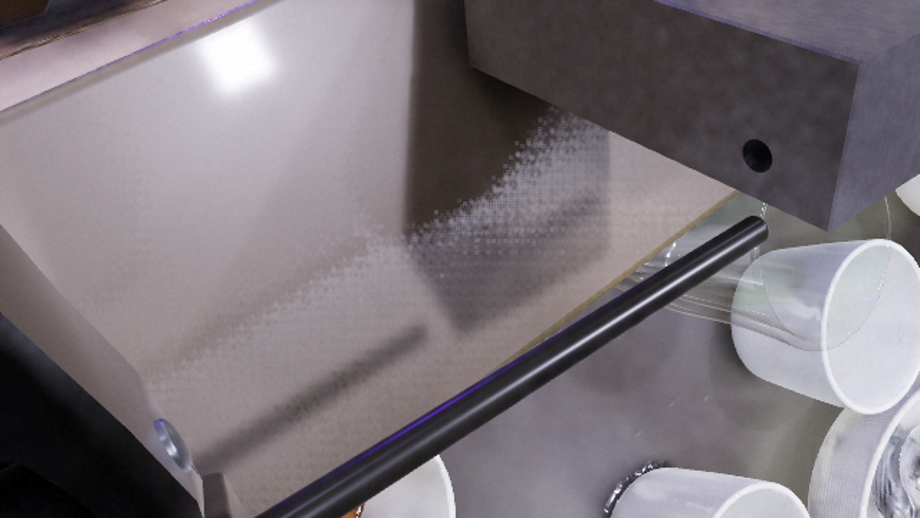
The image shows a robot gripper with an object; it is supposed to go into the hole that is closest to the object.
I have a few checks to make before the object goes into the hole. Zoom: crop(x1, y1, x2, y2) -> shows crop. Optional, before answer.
crop(630, 60, 910, 340)
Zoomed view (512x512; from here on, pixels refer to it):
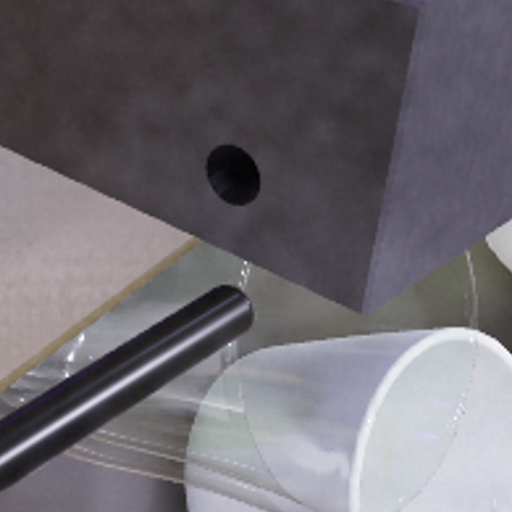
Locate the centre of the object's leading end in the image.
(239, 304)
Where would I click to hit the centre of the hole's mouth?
(232, 175)
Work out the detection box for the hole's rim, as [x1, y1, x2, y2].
[205, 144, 260, 205]
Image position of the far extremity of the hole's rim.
(212, 188)
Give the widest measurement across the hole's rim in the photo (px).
65
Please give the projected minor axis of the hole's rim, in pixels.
49
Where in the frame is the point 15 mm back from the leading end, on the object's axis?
(107, 388)
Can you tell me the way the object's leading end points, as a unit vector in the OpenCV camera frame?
[0.82, -0.46, 0.32]
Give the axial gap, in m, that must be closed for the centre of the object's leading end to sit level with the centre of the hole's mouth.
0.0081 m
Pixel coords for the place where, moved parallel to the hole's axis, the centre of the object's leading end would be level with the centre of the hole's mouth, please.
(300, 267)
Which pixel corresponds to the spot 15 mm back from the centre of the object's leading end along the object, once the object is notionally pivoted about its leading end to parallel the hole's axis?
(119, 378)
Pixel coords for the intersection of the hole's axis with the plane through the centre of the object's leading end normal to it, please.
(171, 209)
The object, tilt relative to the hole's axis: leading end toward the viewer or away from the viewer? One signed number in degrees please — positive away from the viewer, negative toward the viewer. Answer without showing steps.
-8
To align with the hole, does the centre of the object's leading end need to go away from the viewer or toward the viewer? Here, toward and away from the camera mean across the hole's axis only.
Away
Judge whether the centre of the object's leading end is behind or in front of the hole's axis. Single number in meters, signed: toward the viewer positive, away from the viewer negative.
0.0009
